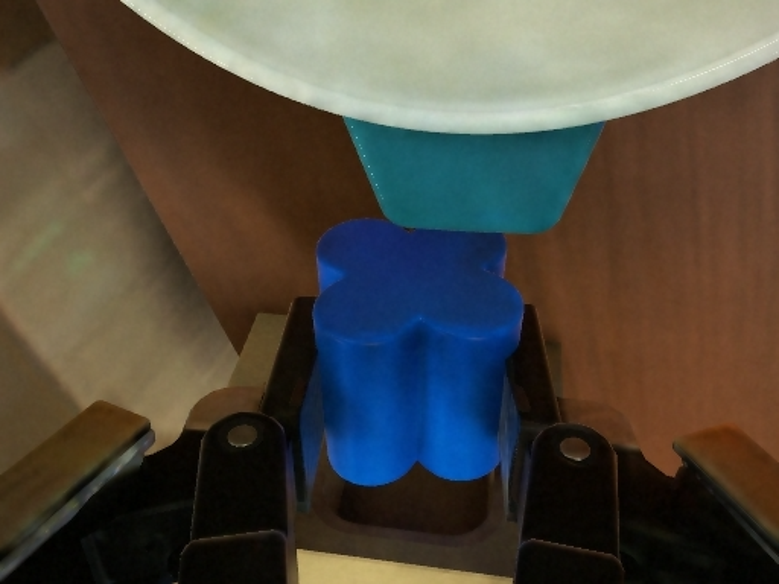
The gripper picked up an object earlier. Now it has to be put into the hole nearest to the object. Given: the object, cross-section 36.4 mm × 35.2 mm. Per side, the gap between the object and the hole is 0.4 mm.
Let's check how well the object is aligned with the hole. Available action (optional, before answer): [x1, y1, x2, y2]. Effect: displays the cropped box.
[260, 174, 670, 584]
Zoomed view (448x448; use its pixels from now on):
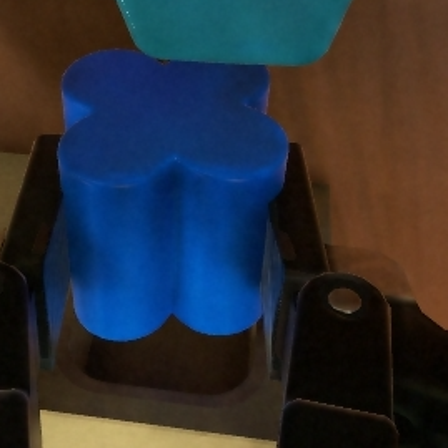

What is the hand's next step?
Turn the object 12 degrees clockwise, as seen from its back end. Then slide it straight in.

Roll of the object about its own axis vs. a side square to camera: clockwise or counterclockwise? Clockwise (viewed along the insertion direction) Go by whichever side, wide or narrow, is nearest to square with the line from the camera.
Counterclockwise

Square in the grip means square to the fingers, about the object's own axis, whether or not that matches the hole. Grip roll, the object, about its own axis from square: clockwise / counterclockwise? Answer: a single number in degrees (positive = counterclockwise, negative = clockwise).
7
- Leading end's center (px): (167, 264)
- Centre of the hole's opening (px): (166, 312)
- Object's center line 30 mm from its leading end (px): (169, 151)
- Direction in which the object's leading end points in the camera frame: [0.01, 0.76, 0.65]

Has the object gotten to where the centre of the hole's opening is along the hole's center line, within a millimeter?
No
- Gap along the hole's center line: 15 mm
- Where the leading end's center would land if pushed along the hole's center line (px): (166, 310)
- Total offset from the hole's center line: 0 mm
